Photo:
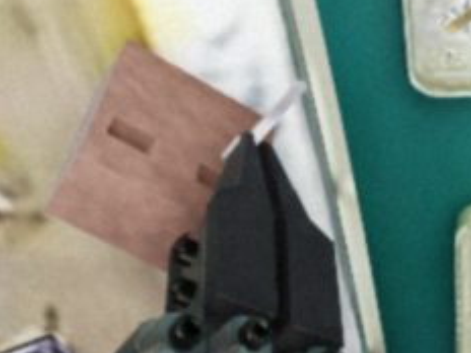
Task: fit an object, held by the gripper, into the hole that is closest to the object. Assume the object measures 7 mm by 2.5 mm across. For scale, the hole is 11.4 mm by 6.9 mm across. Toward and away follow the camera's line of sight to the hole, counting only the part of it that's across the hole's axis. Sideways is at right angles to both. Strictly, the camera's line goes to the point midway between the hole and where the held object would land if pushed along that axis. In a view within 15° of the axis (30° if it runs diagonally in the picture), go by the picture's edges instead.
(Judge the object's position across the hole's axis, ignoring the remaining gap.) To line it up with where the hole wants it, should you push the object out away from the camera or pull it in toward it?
Pull in

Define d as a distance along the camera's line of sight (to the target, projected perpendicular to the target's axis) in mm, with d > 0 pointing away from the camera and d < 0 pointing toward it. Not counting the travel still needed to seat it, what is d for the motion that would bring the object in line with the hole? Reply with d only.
-5.4

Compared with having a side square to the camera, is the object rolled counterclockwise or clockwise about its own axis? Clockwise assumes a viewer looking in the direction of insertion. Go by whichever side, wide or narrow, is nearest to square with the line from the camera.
counterclockwise

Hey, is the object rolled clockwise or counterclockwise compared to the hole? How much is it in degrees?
Hard to tell from this view: probably between 14 degrees clockwise and 14 degrees counterclockwise. I'd look again from closer, or from another side.

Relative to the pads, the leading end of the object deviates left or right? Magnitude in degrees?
left, 1 degree

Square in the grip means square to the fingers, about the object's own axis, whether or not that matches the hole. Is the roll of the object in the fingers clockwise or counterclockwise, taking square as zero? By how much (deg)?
Unclear from this view: somewhere between 7 degrees clockwise and 21 degrees counterclockwise. I'd look again from closer, or from another side.
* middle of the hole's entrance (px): (217, 182)
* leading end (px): (234, 163)
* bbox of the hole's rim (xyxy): [195, 162, 238, 202]
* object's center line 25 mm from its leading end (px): (294, 94)
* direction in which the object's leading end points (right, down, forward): [-0.54, 0.63, 0.56]
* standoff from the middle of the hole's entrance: 3.8 mm
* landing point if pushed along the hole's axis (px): (226, 172)
